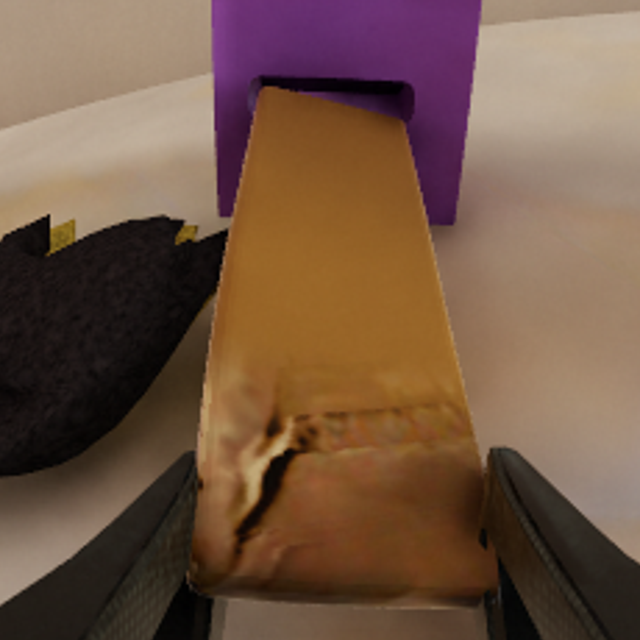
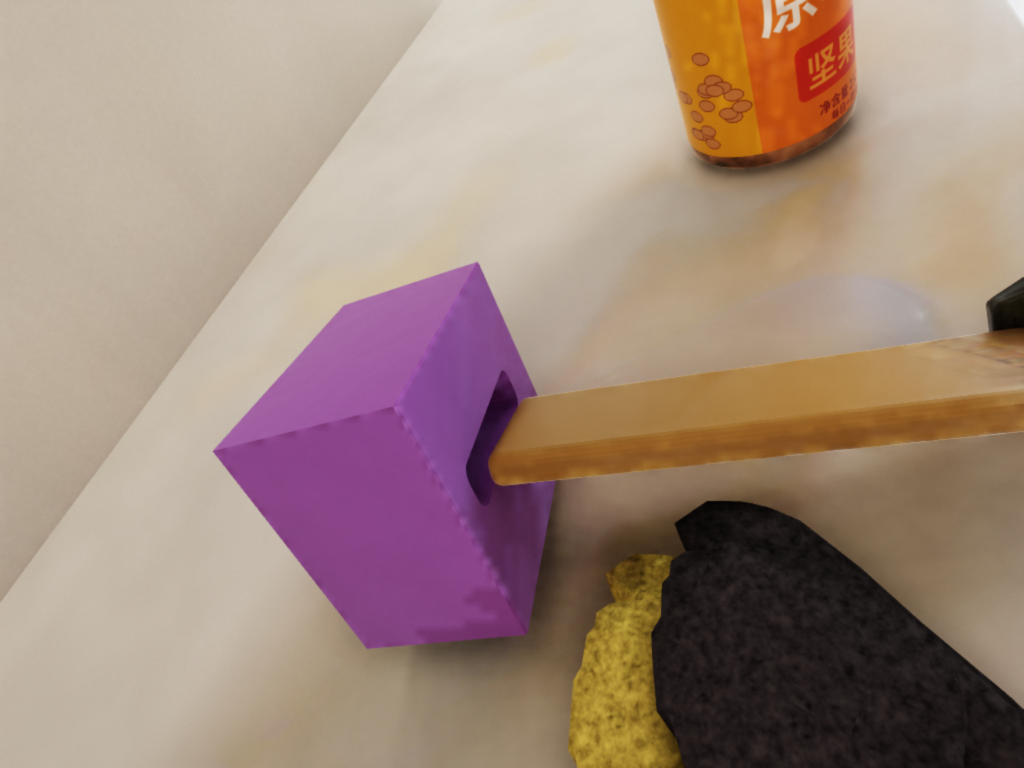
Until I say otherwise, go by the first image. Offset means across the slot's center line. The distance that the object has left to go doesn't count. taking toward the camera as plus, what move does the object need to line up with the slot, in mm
+2.9 mm
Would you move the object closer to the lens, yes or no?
Yes
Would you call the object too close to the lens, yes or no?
No
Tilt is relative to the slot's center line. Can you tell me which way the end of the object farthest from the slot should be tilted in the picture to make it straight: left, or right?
Left
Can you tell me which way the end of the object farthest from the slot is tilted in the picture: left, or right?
Right
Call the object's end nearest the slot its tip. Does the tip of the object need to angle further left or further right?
Further right
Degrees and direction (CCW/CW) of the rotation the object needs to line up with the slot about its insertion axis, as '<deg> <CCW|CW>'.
14 CCW
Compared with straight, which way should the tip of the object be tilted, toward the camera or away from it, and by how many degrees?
Away from the camera, 7°
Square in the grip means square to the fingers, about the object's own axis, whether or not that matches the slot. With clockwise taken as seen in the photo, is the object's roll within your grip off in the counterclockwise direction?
No
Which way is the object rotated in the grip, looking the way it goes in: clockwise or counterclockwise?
clockwise
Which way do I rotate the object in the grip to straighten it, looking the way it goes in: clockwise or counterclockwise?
counterclockwise
